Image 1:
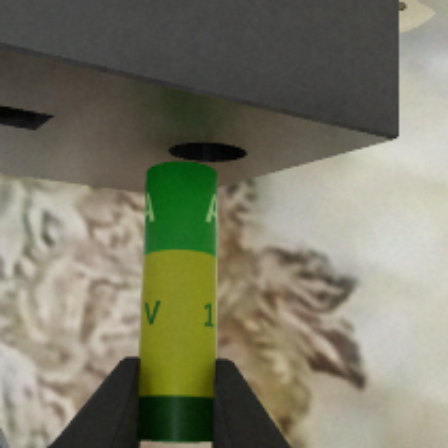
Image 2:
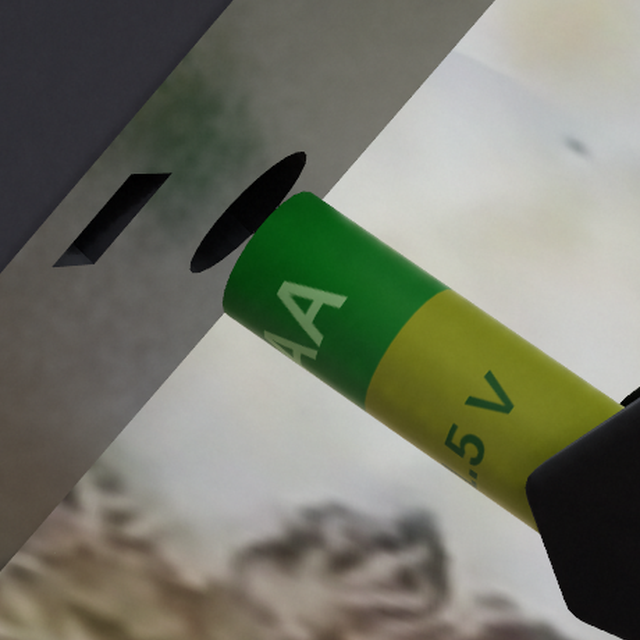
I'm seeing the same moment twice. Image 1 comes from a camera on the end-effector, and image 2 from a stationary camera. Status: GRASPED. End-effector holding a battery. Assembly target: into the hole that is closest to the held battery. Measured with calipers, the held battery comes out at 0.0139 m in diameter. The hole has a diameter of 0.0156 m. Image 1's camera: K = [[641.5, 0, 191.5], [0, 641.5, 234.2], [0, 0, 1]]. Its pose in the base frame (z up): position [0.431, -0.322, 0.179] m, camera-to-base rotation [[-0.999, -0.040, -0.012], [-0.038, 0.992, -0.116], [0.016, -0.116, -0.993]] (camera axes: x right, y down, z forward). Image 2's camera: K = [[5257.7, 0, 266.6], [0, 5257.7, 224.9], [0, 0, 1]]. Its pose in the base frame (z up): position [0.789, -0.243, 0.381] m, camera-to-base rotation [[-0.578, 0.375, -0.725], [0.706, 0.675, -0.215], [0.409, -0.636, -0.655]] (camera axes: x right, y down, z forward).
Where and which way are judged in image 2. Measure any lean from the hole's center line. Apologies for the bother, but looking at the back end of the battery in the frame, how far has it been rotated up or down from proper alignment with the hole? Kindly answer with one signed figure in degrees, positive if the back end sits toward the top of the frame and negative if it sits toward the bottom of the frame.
+8.5°
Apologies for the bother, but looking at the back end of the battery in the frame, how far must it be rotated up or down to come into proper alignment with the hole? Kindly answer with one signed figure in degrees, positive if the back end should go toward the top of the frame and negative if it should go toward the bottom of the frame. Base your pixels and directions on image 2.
-8.5°
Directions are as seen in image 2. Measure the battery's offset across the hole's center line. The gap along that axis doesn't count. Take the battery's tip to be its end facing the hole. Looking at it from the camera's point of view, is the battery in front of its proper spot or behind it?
front
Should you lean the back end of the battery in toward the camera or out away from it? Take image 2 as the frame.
away
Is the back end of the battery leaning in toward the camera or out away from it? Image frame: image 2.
toward
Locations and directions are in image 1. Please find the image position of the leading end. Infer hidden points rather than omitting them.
(182, 169)
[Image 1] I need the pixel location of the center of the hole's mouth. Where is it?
(207, 152)
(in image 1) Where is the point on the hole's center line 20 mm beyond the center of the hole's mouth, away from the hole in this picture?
(203, 253)
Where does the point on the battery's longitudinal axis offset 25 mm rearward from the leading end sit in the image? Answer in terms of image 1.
(179, 295)
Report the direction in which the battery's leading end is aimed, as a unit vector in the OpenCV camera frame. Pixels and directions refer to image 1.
[0.02, -0.95, 0.30]
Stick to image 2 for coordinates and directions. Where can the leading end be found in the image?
(257, 245)
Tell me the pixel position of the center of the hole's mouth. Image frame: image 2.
(248, 212)
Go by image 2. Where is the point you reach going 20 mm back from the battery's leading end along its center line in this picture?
(425, 362)
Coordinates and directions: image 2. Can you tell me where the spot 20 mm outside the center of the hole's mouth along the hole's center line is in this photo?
(398, 355)
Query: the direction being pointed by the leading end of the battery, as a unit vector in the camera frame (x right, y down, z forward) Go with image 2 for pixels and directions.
[-0.78, -0.54, 0.32]
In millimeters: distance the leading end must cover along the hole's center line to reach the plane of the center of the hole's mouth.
4 mm
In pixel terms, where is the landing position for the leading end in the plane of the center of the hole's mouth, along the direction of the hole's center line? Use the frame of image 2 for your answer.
(227, 217)
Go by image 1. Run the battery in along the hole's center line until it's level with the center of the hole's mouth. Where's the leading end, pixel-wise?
(183, 149)
